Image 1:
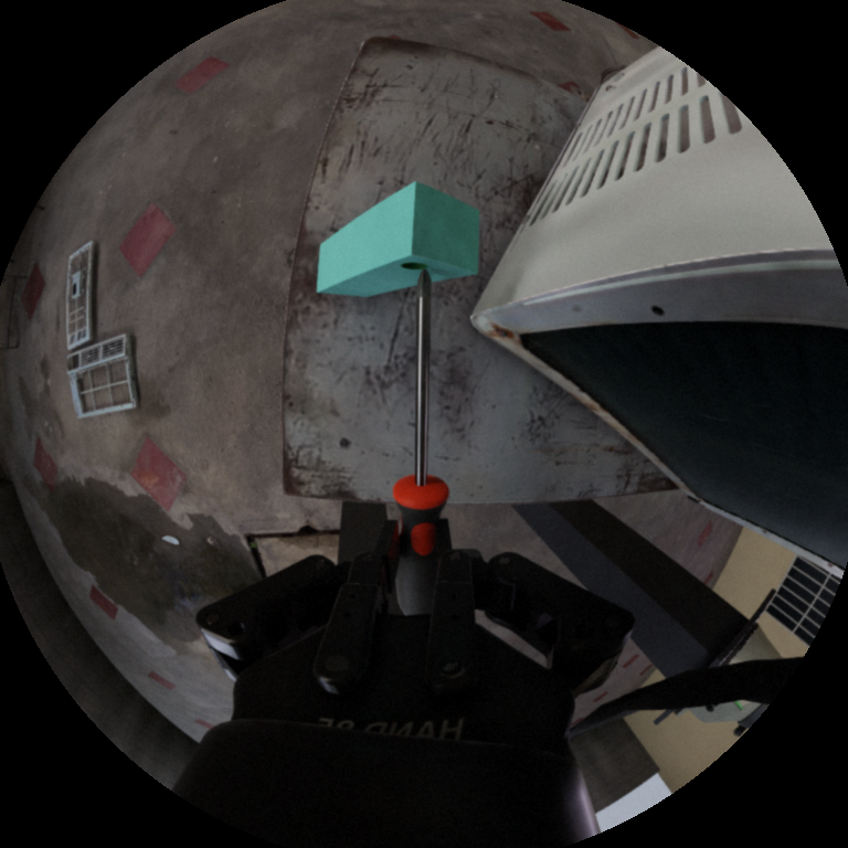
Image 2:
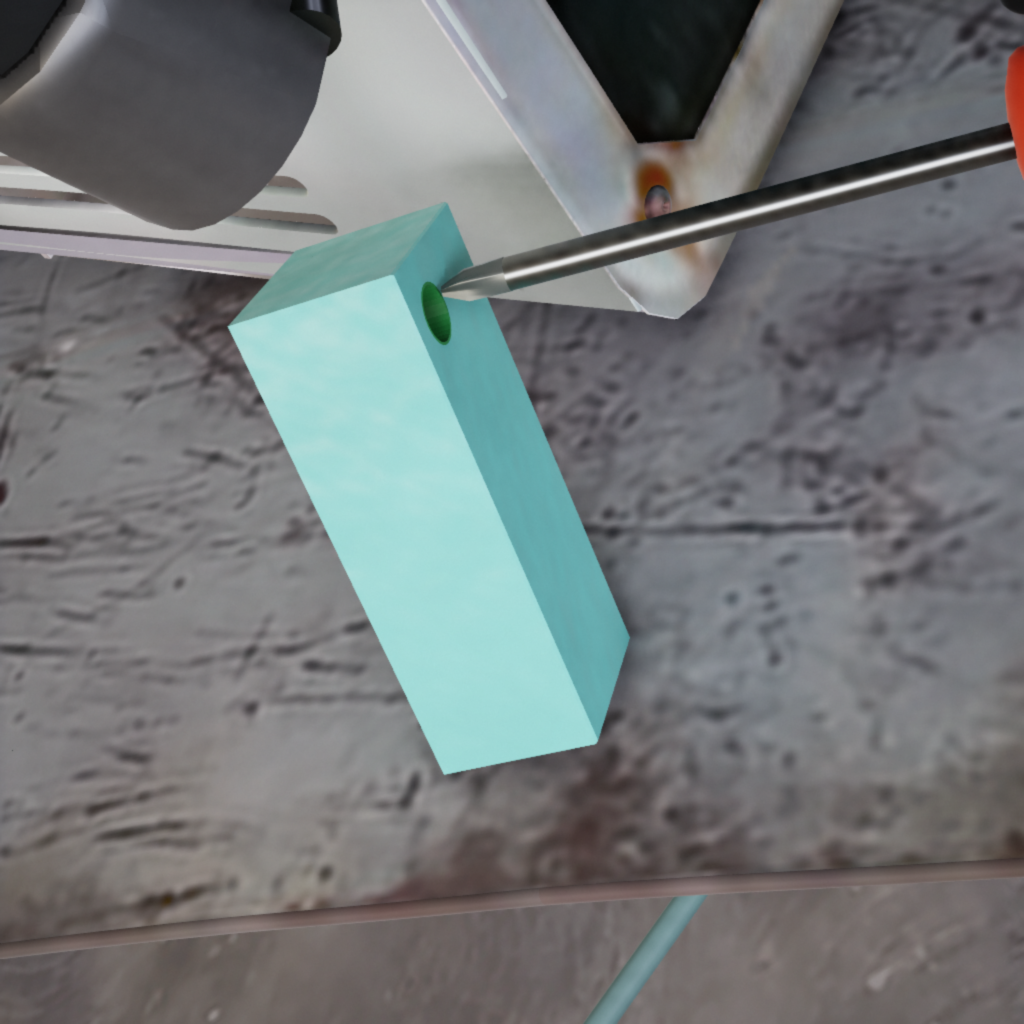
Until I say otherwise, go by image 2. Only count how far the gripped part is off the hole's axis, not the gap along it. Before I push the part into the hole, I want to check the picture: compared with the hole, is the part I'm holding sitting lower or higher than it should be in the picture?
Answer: higher
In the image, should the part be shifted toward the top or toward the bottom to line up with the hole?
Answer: Toward the bottom
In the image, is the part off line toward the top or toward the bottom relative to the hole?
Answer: Toward the top
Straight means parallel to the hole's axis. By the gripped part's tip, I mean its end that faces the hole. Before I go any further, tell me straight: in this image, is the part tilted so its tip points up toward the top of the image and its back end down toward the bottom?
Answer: Yes
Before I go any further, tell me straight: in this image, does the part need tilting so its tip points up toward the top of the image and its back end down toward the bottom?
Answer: No
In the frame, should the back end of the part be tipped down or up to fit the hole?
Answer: up
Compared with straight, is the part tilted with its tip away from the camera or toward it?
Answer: It's tilted with its tip toward the camera.
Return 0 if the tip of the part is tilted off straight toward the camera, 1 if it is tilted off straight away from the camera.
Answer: 0
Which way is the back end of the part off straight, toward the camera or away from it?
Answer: Away from the camera, by 6.1°.
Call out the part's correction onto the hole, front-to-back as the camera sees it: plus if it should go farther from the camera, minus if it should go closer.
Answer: -3 mm
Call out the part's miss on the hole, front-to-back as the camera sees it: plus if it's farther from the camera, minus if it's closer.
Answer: +3 mm
